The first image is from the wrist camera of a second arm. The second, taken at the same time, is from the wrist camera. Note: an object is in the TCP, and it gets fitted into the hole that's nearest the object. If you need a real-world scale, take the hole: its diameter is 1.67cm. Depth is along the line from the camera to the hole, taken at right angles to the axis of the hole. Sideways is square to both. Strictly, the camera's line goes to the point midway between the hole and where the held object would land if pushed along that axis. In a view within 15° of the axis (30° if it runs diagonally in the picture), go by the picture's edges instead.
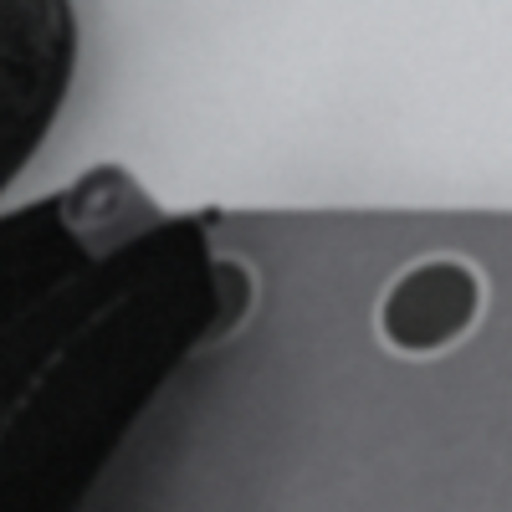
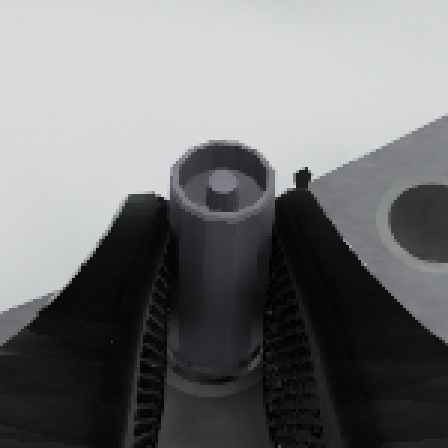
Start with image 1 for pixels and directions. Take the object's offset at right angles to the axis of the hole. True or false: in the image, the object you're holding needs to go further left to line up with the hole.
False
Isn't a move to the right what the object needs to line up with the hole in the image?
Yes
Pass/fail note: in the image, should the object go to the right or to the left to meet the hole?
To the right
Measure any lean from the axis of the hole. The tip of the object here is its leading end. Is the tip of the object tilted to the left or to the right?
The tip is tilted to the left.
